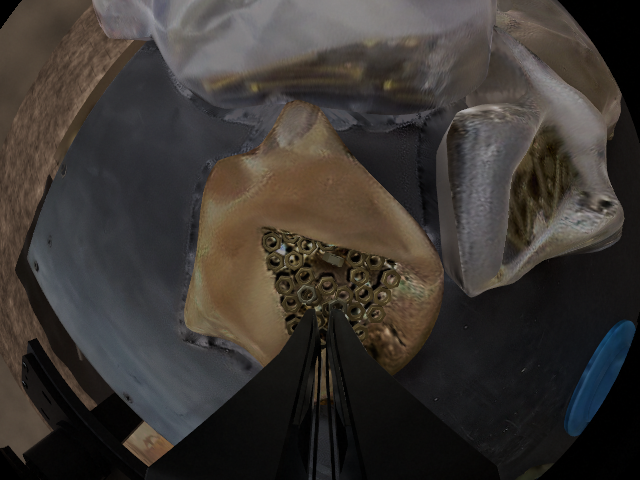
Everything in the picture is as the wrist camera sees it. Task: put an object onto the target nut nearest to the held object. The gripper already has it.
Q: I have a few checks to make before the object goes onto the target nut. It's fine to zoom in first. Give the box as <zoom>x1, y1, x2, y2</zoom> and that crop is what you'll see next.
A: <zoom>270, 280, 370, 380</zoom>
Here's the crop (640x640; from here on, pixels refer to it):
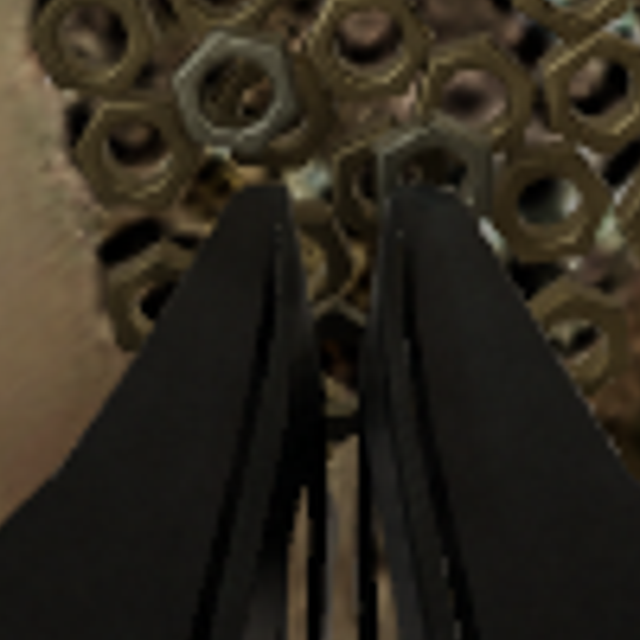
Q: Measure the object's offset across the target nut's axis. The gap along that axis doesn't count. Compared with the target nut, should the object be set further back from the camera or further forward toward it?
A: Further forward
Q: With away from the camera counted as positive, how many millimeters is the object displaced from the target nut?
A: 2.1 mm
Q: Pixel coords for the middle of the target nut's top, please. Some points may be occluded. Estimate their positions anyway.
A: (291, 266)
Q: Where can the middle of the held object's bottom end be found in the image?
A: (333, 363)
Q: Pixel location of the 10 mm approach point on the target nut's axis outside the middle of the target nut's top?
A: (285, 317)
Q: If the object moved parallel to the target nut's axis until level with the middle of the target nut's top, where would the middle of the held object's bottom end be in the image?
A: (335, 297)
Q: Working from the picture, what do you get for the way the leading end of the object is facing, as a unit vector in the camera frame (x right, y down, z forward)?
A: [0.01, 0.10, 0.99]
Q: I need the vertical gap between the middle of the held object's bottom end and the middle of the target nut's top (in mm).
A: 12.2
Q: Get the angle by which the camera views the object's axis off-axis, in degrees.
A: 15.0
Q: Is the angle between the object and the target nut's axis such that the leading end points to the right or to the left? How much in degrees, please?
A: Can't tell exactly from this view: somewhere between 9.0° left and 19.0° right. A closer look or another angle would help.
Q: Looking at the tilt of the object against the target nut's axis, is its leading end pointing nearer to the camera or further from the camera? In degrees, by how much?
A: Unclear from this view: probably between 13.0° nearer and 17.0° further. A closer look or another angle would help.
